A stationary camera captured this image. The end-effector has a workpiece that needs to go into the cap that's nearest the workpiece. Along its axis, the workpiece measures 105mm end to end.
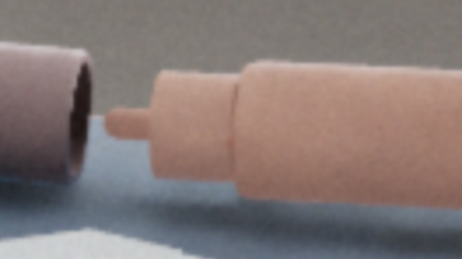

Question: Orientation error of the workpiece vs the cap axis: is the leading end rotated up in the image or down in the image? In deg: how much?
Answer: down, 3 degrees
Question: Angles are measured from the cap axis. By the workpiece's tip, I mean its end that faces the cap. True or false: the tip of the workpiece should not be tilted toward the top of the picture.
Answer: False
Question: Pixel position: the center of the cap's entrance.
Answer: (79, 118)
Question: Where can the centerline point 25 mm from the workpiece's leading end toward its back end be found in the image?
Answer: (400, 137)
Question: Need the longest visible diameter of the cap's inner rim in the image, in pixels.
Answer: 115 px
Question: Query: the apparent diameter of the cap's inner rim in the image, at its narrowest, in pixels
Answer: 18 px
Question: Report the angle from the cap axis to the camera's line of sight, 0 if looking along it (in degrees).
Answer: 81 degrees
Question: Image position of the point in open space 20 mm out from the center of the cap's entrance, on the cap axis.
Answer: (317, 142)
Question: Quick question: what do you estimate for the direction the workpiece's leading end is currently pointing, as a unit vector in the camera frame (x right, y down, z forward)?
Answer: [-0.97, -0.07, 0.25]
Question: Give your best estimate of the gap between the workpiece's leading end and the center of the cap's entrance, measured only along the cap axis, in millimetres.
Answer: 2 mm
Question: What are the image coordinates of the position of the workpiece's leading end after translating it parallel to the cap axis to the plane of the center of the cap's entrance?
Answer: (79, 120)
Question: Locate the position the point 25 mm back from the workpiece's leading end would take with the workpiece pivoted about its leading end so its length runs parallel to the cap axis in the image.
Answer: (401, 151)
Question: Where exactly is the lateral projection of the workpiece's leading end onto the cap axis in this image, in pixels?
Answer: (103, 121)
